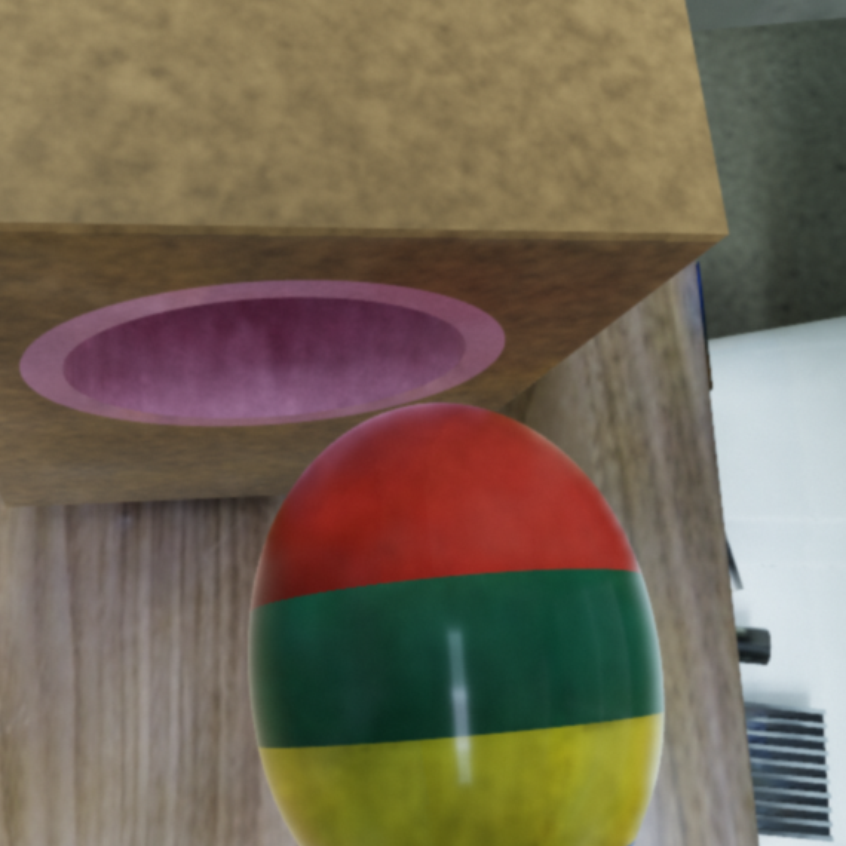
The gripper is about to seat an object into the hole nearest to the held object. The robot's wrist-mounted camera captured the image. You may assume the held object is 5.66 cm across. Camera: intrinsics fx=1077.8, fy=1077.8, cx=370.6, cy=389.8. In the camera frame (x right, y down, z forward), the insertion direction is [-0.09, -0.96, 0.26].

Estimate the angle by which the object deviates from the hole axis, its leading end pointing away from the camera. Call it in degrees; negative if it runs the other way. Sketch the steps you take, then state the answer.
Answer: Leading end at (421, 407)
50 mm back along its center line: (463, 761)
If it were straight, that would be at (458, 762)
The difference has a component of 0.8 px farther from the camera
At about 0.79 px/mm, that's 0.8 / 0.79 = 1.0 mm
Its rear end leans asin(1.0 / 50) = 1° that way, so its leading end points closer to the camera
Answer: -1
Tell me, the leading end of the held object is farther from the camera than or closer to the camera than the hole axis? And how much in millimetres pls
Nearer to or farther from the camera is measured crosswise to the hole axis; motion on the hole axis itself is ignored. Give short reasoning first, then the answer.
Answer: Leading end at (421, 407), hole at (268, 367)
Gap along the axis ≈ 9.6 mm
Pushed straight in, it lands at (415, 346)
Its miss has a component of 9.6 px closer to the camera
Scale that way ≈ 1.93 px/mm
Offset = 9.6 / 1.93 = 5.0 mm
Answer: 5.0 mm closer
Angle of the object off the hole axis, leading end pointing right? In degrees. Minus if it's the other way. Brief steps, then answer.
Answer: Leading end at (421, 407)
50 mm back along its center line: (463, 761)
If it were straight, that would be at (458, 762)
The difference has a component of 6.4 px right
At about 7.31 px/mm, that's 6.4 / 7.31 = 0.9 mm
Its rear end leans asin(0.9 / 50) = 1° that way, so its leading end points left
Answer: -1
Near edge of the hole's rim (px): (246, 299)
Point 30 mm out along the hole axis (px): (281, 562)
